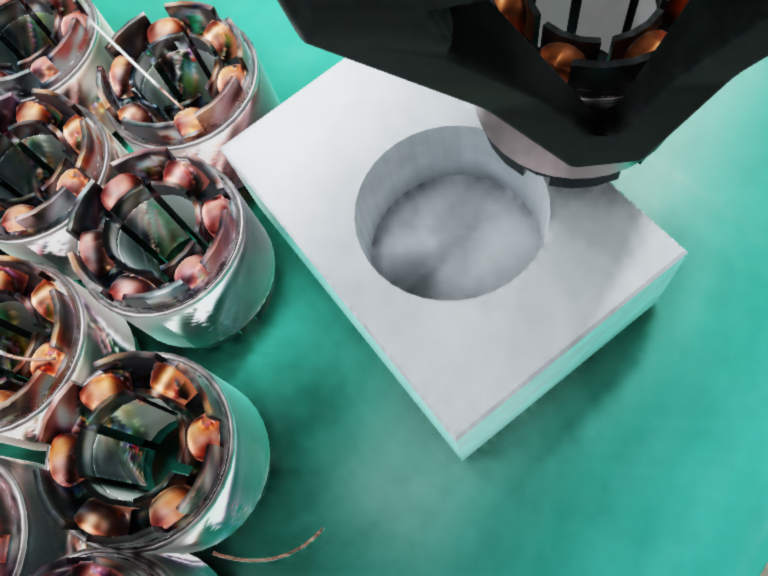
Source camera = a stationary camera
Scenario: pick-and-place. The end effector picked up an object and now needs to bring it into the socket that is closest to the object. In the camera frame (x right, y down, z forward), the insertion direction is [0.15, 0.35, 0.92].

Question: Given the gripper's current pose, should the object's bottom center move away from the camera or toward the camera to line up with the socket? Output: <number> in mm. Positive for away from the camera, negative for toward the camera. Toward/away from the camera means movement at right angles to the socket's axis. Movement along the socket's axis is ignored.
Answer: -21.3
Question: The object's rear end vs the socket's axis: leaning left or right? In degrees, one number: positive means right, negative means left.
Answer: 1
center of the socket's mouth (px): (450, 208)
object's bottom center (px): (571, 109)
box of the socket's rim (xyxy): [354, 125, 550, 300]
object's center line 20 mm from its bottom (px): (583, 51)
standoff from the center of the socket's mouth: 9.3 mm
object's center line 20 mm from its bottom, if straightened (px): (581, 51)
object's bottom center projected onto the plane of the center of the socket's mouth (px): (567, 132)
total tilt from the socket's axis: 1°
